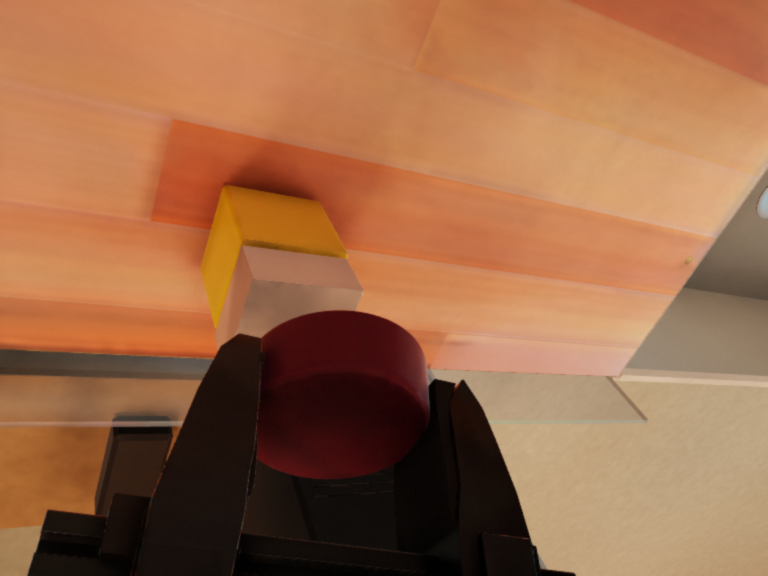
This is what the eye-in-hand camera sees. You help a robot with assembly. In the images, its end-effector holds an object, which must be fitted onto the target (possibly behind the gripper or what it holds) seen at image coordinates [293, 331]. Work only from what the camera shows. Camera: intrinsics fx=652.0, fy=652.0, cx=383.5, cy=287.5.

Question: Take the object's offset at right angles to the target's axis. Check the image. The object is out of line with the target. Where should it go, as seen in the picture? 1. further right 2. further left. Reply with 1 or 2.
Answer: 2
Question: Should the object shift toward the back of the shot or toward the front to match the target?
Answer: Toward the back
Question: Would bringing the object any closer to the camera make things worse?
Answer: Yes
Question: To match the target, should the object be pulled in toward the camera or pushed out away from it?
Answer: Pushed out
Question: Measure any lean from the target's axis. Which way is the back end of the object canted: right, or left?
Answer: It's canted left.
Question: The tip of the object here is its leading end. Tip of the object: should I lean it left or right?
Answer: Left.
